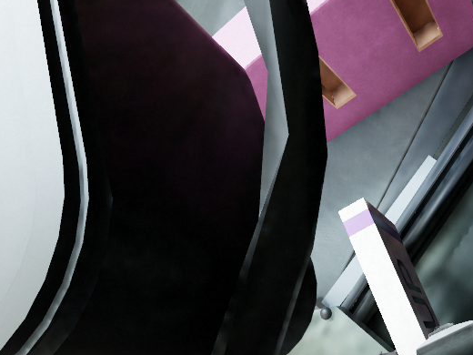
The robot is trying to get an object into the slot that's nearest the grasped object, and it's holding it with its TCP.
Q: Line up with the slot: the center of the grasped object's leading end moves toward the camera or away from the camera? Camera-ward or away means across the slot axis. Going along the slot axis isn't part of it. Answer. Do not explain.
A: away
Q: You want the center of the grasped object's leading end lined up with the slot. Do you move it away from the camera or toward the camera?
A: away
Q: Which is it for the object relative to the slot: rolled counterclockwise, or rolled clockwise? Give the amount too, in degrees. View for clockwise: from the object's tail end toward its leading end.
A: clockwise, 8 deg
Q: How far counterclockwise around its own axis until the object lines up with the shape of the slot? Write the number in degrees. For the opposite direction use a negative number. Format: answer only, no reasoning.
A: 8
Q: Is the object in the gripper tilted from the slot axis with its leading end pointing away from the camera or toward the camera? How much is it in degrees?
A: toward, 1 deg
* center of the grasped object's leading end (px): (369, 218)
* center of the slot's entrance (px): (322, 78)
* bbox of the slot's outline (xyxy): [284, 43, 353, 106]
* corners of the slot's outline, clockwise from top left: (284, 59), (305, 43), (353, 93), (335, 106)
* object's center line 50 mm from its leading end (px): (406, 304)
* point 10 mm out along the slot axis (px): (327, 92)
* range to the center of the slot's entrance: 26.8 cm
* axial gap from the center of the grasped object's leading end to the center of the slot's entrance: 98 mm
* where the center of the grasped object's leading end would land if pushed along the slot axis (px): (318, 68)
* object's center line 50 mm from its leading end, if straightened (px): (399, 306)
